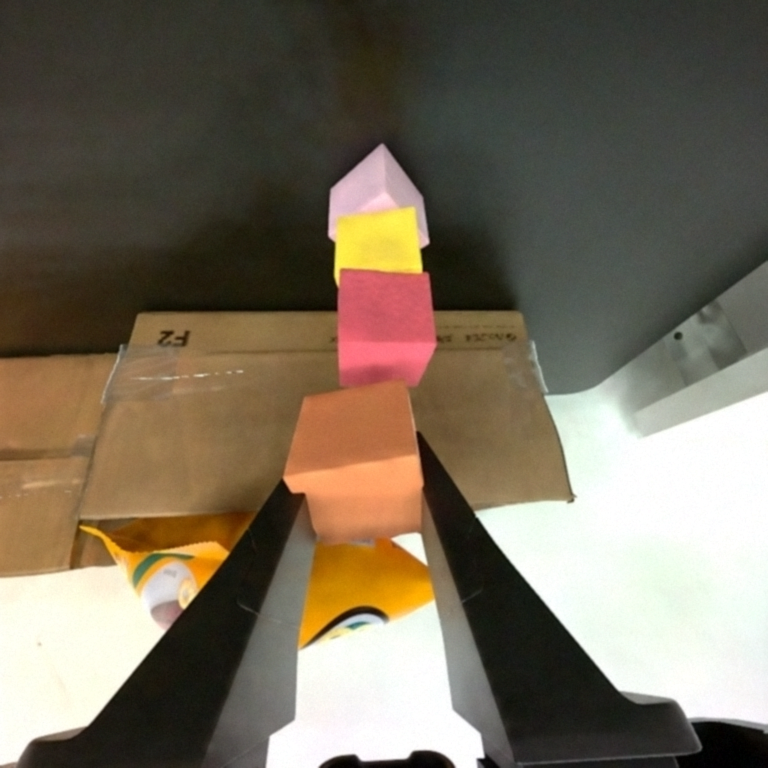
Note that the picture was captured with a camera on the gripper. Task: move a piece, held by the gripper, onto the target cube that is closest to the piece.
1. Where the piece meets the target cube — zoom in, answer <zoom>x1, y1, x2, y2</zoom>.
<zoom>270, 280, 510, 520</zoom>
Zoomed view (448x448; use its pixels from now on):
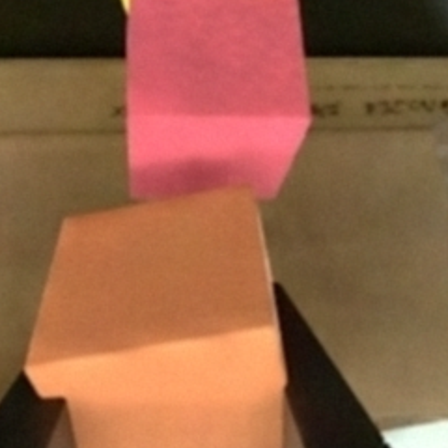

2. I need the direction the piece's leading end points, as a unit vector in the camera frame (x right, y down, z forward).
[-0.04, -0.58, 0.81]

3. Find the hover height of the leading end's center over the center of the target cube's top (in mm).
22 mm

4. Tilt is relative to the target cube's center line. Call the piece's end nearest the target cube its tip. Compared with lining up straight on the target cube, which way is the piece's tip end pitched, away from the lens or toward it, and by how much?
Away from the lens, 30°

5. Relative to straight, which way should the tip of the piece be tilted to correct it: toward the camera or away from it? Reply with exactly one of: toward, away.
toward

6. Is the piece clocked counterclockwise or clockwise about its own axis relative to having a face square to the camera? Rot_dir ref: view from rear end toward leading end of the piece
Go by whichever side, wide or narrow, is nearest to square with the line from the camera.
Counterclockwise

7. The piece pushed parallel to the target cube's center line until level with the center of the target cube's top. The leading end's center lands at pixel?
x=177, y=166

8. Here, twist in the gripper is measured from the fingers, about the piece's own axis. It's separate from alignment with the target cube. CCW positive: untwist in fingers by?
-10°

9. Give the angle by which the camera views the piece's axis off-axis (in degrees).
42 degrees

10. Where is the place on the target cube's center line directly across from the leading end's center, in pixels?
x=215, y=265

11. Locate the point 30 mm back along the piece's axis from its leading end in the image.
x=176, y=396

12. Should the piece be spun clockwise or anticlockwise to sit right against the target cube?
clockwise

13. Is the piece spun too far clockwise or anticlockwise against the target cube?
anticlockwise

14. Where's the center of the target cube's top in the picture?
x=211, y=164

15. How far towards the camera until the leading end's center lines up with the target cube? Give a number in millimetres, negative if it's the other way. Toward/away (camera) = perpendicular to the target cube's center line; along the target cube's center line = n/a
0

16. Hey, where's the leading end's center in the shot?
x=178, y=267

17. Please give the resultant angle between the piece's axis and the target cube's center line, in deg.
30 degrees
